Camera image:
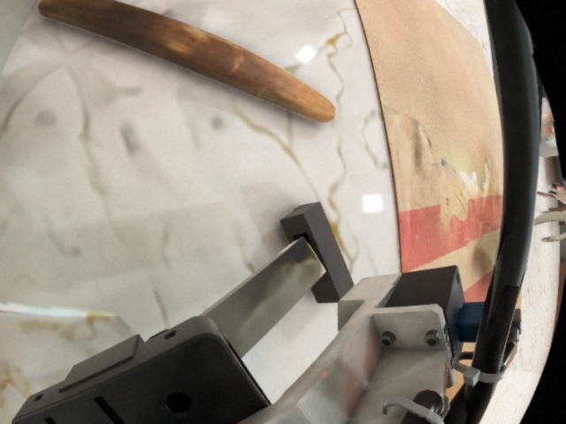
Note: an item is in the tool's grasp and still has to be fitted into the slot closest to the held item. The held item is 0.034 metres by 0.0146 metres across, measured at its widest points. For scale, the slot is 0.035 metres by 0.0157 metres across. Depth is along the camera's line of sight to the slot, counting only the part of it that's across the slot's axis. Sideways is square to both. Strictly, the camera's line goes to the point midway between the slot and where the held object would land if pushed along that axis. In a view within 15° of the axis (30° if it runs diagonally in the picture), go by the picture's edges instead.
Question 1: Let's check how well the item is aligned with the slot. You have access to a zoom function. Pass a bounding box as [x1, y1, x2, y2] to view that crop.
[200, 180, 390, 370]
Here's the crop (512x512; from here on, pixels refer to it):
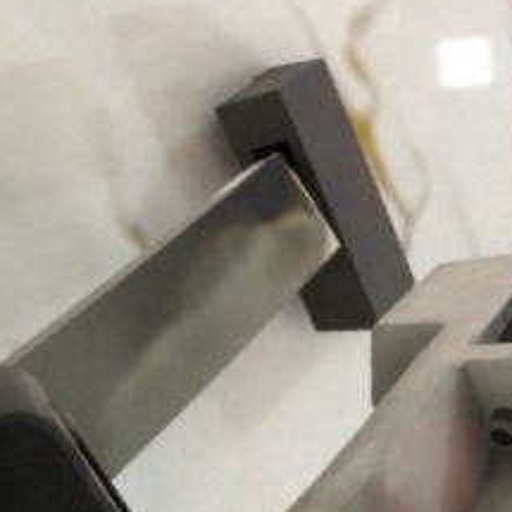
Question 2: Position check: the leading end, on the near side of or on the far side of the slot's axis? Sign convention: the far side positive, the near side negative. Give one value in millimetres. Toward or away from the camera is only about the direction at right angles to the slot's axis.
-11.3
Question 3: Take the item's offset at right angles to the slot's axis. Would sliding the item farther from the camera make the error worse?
No
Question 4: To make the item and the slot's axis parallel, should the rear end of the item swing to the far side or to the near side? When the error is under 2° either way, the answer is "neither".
neither
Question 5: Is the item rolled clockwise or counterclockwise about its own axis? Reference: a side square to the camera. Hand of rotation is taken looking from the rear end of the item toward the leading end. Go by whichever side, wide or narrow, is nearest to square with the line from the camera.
Clockwise
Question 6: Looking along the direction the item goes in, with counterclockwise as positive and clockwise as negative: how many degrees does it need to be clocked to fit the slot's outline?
-11°
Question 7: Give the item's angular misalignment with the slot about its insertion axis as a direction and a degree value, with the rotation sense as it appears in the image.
anticlockwise 11 deg
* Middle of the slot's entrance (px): [289, 192]
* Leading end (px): [295, 205]
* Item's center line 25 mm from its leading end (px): [249, 248]
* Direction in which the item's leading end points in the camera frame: [0.58, -0.37, 0.72]
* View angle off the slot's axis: 43°
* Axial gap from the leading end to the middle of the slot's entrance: 14.0 mm
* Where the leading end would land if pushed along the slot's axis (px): [317, 184]
